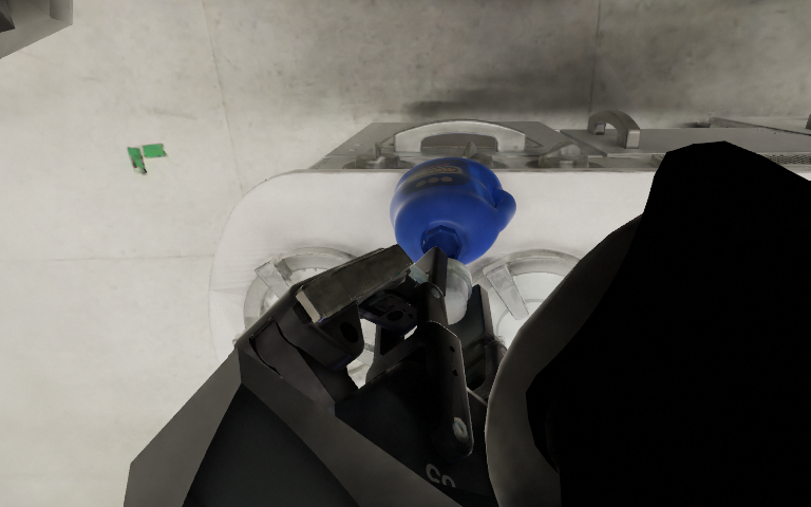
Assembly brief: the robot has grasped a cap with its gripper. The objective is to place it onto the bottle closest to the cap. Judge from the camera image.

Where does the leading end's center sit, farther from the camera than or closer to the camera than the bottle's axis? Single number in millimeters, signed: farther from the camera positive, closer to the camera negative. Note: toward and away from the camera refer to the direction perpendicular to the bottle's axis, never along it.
11.8
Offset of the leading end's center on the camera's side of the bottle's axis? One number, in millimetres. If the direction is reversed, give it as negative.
-11.8
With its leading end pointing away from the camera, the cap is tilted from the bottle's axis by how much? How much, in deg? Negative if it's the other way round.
-7
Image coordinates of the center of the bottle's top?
[442, 248]
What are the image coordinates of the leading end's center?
[445, 279]
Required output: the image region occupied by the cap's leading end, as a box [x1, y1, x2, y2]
[420, 257, 471, 300]
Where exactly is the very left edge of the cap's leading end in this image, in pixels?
[420, 278]
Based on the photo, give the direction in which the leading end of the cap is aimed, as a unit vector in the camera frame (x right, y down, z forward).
[0.10, -0.50, 0.86]
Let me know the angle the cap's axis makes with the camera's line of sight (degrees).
33
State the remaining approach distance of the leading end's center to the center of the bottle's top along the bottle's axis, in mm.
10.7 mm
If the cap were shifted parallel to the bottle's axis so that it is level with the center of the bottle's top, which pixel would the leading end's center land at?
[445, 270]
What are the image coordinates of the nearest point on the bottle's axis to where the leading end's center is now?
[441, 256]
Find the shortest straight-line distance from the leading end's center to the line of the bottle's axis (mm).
11.9
